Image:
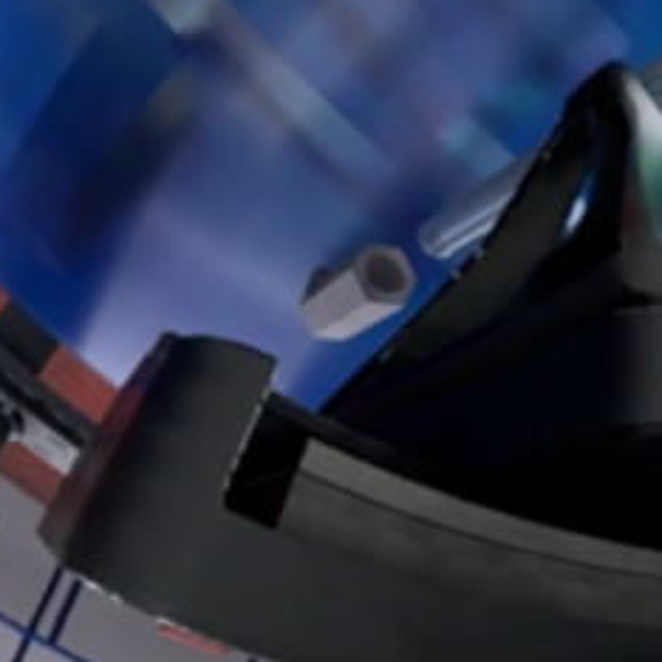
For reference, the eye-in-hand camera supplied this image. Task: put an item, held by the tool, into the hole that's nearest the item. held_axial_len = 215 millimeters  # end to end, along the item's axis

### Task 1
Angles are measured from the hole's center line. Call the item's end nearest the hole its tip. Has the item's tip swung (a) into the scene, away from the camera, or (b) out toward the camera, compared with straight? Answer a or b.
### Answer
a
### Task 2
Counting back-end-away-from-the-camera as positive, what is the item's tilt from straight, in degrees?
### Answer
-2 degrees
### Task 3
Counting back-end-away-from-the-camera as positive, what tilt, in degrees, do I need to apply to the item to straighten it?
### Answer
2 degrees
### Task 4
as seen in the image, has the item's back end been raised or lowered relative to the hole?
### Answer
it's been lowered.
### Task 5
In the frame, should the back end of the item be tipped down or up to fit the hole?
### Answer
up
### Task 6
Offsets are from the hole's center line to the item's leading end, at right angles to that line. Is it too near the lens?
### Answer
No
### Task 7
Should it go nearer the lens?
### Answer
Yes
